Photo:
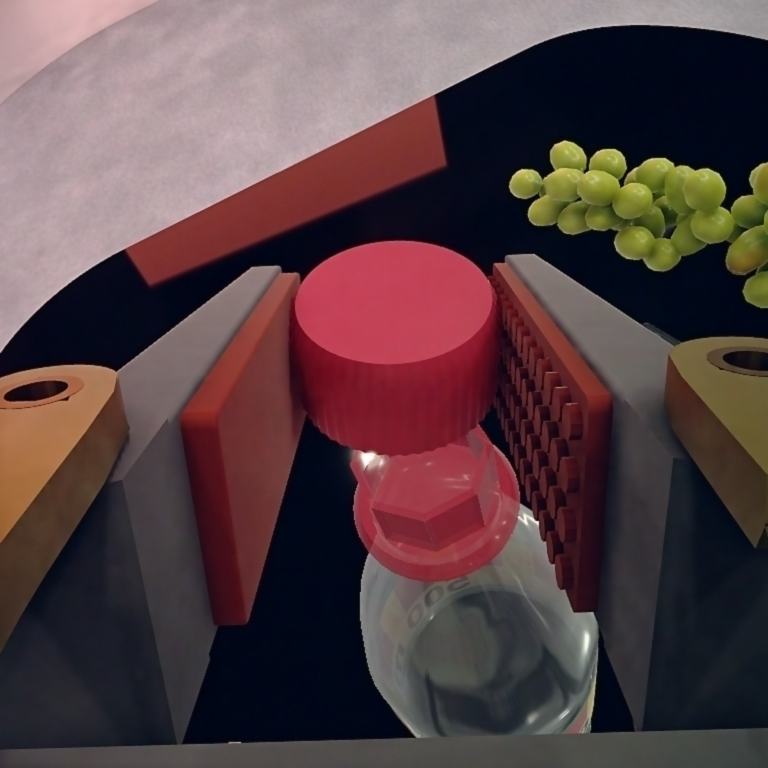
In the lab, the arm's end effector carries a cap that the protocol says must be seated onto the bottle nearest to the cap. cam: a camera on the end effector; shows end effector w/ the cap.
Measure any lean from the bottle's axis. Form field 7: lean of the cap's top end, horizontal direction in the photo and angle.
Right, 11°

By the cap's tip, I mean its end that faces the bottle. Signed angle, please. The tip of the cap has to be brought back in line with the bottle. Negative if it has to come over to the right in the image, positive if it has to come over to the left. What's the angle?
-11°

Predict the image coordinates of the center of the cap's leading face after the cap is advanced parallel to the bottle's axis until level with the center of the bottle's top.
(419, 443)

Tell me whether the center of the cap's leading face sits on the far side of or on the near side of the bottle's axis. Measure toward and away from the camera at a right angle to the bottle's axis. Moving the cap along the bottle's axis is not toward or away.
far side

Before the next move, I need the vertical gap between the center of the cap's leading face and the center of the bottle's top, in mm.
19.0

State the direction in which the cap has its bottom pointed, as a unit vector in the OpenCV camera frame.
[0.05, 0.70, 0.71]

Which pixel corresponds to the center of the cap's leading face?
(397, 378)

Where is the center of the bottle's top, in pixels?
(420, 455)

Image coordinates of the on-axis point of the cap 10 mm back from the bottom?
(394, 329)

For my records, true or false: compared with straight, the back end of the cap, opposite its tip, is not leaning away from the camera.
False
